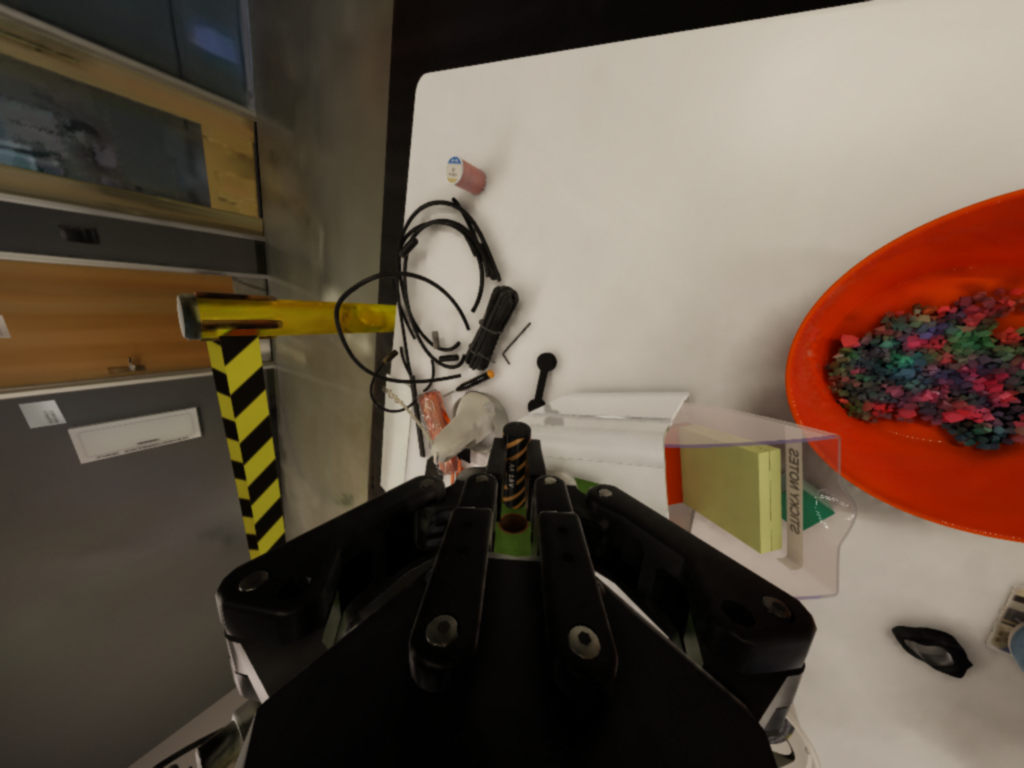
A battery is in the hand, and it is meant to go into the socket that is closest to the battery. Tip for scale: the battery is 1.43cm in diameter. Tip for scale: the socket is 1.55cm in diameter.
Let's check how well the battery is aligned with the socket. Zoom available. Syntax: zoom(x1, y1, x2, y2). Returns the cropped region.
zoom(430, 410, 580, 560)
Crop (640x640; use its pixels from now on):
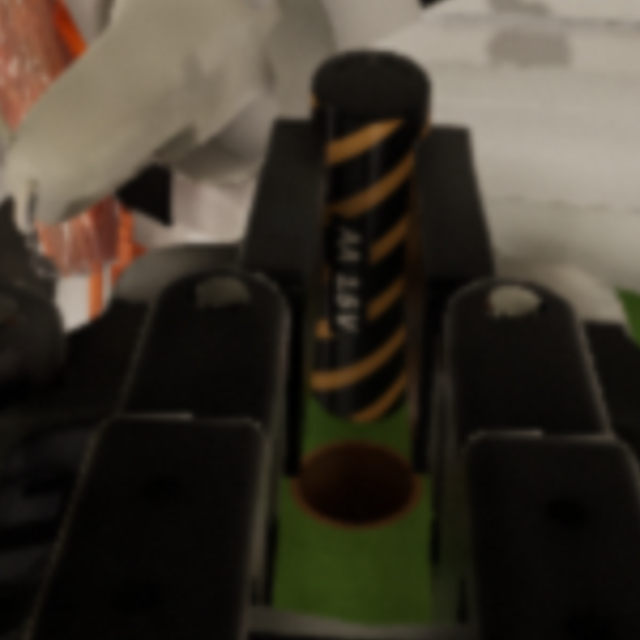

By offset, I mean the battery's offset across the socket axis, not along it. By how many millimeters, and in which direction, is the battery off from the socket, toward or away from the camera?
4.1 mm away from the camera

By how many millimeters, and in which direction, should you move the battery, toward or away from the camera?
4.1 mm toward the camera

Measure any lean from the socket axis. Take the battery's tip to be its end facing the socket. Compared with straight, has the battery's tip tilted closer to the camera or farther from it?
Farther from the camera.

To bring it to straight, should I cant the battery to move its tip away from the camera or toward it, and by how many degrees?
Tip toward the camera, 12.8°
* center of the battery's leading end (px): [360, 389]
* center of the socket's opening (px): [355, 482]
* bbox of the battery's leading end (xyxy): [309, 350, 410, 430]
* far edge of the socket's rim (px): [357, 444]
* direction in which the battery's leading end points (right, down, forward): [-0.02, 0.90, 0.44]
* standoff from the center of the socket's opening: 11.3 mm
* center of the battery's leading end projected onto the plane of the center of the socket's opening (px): [358, 462]
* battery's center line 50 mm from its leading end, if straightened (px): [370, 37]
